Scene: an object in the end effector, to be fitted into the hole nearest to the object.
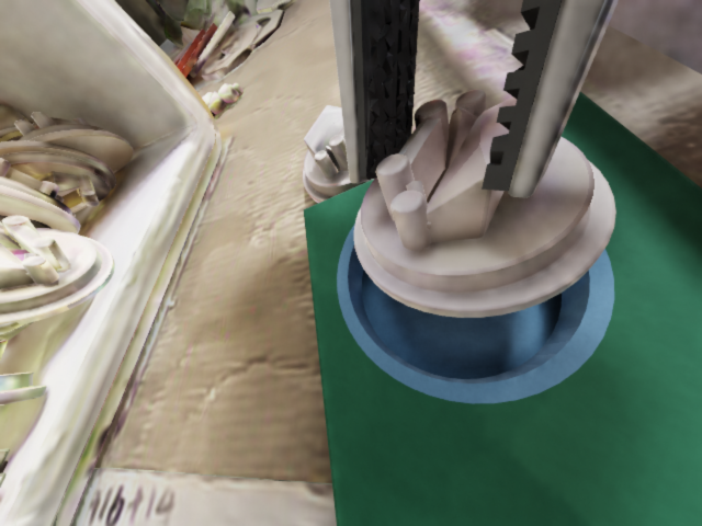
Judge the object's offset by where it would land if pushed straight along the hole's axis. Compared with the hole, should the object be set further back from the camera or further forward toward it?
Further forward

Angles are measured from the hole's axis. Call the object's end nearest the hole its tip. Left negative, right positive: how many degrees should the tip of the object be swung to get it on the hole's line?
-5°

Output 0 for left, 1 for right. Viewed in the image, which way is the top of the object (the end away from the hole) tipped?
0

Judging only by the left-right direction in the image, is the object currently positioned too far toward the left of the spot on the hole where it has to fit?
No

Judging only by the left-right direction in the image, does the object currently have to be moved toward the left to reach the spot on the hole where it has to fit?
Yes

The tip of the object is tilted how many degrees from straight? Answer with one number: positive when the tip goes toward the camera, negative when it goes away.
+9°

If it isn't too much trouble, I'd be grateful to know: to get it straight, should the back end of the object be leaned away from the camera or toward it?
Toward
